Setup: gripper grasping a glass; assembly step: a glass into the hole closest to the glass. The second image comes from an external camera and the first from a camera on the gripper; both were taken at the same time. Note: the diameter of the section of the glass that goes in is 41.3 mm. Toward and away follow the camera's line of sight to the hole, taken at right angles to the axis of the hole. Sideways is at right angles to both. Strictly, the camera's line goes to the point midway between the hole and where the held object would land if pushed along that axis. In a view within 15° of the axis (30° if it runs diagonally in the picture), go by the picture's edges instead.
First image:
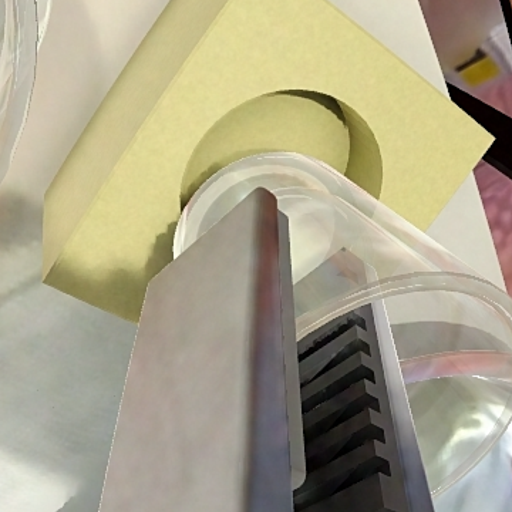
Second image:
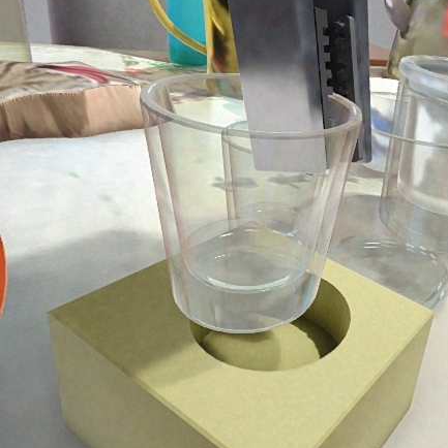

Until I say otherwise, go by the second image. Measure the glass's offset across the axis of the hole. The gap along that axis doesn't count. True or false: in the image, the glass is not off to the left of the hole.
False
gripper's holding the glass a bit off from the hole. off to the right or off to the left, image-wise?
to the left
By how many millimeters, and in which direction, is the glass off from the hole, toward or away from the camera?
5.5 mm away from the camera
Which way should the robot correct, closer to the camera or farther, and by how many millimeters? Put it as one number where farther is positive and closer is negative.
-5.5 mm
